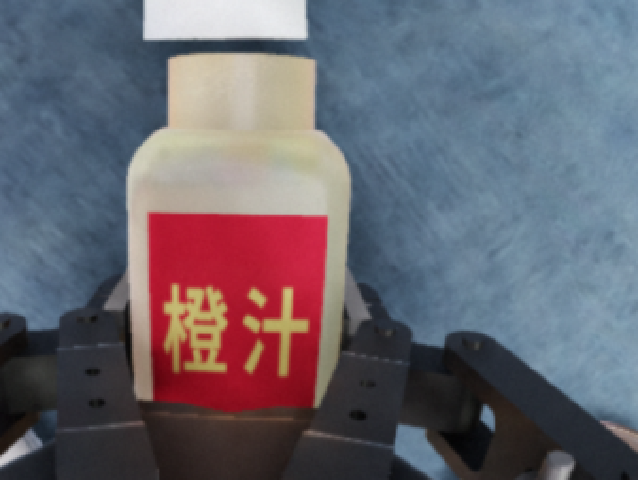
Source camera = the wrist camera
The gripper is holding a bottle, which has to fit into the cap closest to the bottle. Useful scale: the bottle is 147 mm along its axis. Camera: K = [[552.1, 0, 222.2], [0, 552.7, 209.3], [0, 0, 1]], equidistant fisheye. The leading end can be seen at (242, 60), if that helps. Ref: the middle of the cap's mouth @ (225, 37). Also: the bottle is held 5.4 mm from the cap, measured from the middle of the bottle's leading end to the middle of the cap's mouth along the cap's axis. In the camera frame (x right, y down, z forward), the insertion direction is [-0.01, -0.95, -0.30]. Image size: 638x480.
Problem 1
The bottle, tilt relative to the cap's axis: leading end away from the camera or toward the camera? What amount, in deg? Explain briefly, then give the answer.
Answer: If it were straight, the bottle would be seen about 92° from end-on
It's seen about 85° from end-on
Its back end leans 92 - 85 = 7° toward the camera, so its leading end points away from the camera
Answer: Away, 7°
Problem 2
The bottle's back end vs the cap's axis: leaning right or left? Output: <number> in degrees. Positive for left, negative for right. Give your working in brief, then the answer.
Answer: Leading end at (242, 60)
50 mm back along its center line: (238, 264)
If it were straight, that would be at (242, 256)
The difference has a component of 3.8 px left
At about 3.92 px/mm, that's 3.8 / 3.92 = 1.0 mm
Its back end leans asin(1.0 / 50) = 1° that way, so its leading end points right
Answer: 1
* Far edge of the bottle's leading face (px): (241, 65)
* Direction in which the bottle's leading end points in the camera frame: [0.01, -0.98, -0.18]
